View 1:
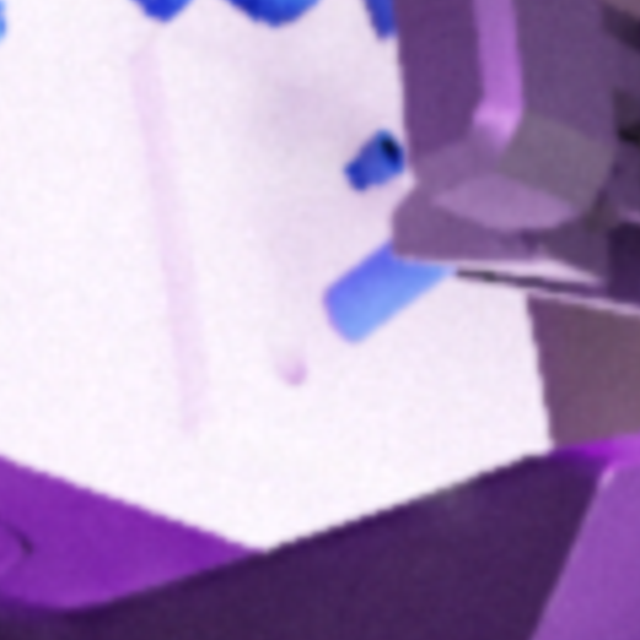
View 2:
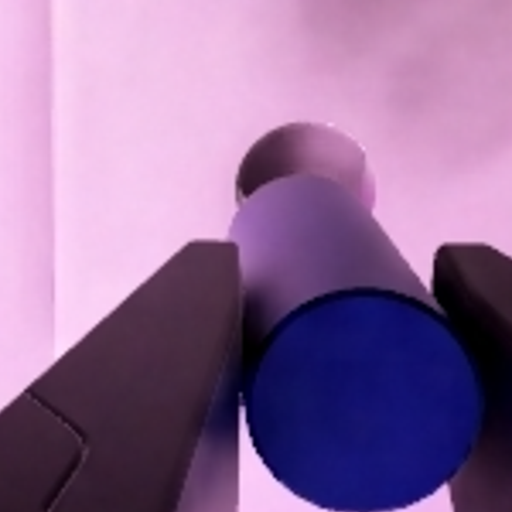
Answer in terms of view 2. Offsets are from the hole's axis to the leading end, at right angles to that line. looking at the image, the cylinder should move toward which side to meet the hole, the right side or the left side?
the right side
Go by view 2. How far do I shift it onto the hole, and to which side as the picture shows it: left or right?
2 mm to the right
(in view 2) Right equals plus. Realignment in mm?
2 mm
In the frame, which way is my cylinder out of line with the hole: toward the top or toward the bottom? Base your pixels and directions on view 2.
bottom
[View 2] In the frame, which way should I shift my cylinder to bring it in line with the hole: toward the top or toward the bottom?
top
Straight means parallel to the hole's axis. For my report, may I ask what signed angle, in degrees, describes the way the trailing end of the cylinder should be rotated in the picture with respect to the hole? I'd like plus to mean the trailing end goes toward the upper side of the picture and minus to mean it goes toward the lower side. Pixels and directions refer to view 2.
-3°
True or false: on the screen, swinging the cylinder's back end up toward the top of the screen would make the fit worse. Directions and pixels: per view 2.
True
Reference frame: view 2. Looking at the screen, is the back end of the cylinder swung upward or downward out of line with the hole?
upward
